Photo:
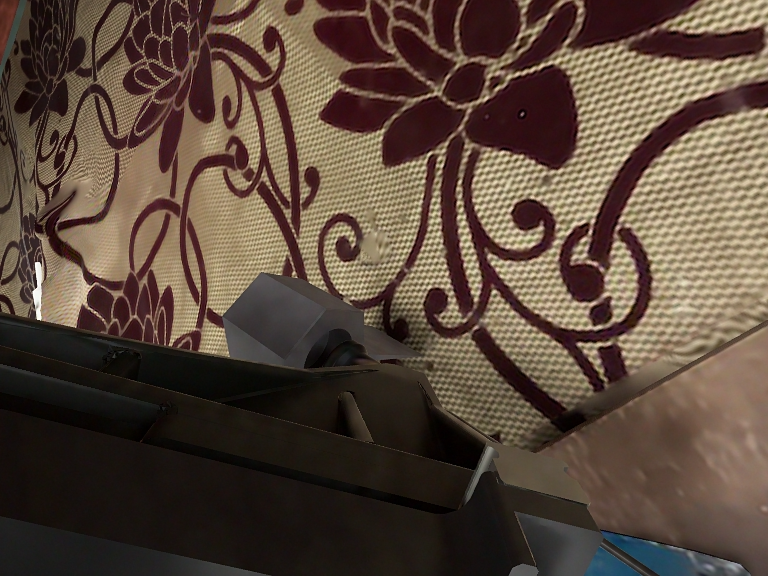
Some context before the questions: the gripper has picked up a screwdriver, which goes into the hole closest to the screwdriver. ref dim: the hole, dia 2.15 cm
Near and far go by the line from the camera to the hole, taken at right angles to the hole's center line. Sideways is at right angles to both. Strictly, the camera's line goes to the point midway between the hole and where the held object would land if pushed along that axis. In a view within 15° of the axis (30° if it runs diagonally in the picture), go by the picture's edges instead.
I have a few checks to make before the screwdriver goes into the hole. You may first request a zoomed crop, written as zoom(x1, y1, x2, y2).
zoom(260, 290, 380, 410)
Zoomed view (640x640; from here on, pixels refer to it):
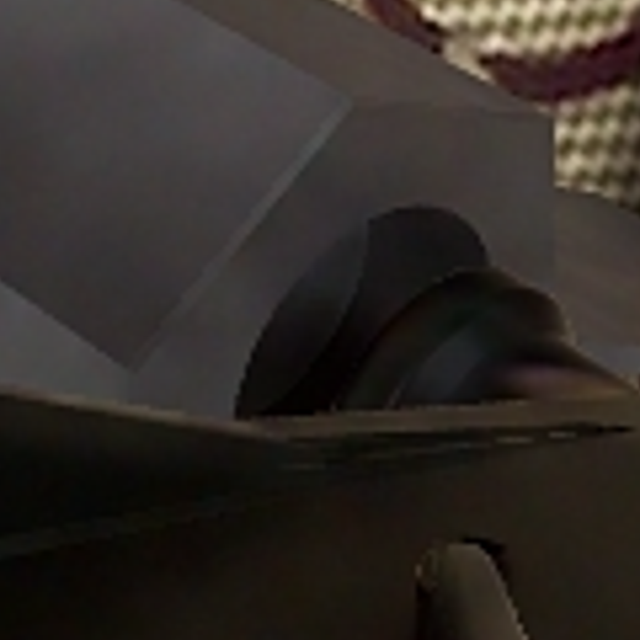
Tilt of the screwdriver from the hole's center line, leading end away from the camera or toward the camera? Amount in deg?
Toward, 4 degrees
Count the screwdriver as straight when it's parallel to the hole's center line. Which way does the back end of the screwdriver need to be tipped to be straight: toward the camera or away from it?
The back end needs to be tipped toward the camera.
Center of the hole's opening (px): (367, 366)
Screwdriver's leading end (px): (423, 392)
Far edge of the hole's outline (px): (450, 419)
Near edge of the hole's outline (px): (275, 307)
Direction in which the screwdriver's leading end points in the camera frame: [-0.76, -0.40, 0.51]
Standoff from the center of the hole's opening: 4.7 mm
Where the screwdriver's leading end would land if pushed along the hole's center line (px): (370, 358)
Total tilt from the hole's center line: 4 degrees
